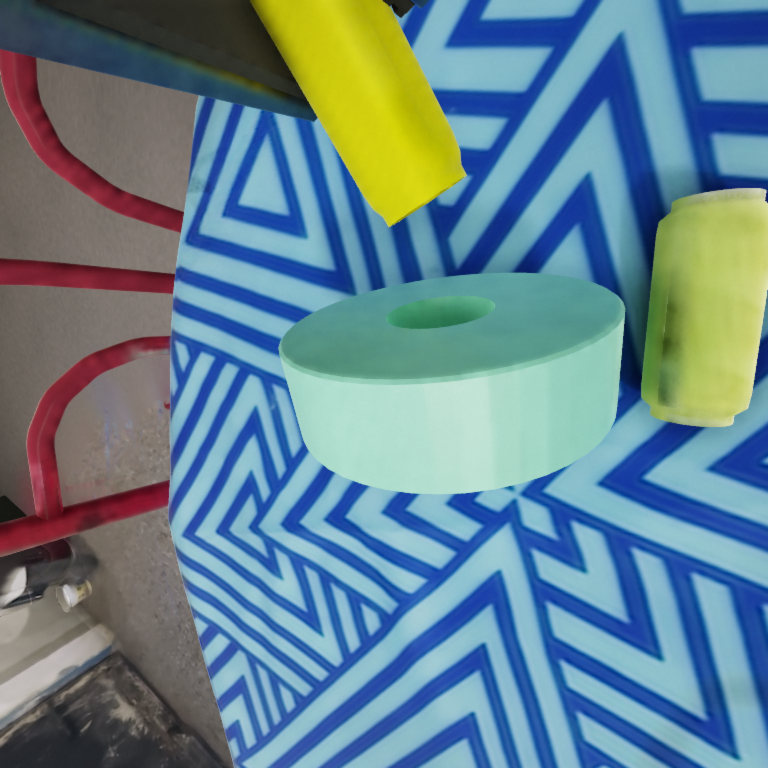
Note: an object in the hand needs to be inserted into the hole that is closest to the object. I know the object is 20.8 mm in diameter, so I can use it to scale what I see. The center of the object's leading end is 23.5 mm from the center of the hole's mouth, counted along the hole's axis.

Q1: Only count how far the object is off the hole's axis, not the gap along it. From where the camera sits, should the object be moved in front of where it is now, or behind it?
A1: behind

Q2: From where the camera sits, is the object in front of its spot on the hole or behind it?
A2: in front

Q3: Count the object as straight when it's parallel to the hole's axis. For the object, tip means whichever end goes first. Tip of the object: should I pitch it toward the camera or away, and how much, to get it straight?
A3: Away, 4.0°

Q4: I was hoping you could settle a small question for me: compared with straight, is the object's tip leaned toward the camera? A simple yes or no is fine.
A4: Yes

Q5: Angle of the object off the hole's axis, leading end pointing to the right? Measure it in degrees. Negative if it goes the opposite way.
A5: 23.2

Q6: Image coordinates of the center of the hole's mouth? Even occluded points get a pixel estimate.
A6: [439, 310]

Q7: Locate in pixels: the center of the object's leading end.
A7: [426, 202]

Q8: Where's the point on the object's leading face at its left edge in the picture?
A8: [388, 227]

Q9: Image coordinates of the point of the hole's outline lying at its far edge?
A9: [437, 297]

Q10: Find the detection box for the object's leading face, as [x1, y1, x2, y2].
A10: [389, 175, 466, 227]

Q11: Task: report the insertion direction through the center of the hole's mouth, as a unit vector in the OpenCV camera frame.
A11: [0.16, 0.90, 0.41]

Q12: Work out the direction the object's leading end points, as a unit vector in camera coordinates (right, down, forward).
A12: [0.53, 0.81, 0.26]

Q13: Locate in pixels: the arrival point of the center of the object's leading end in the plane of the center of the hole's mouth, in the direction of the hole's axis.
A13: [438, 313]
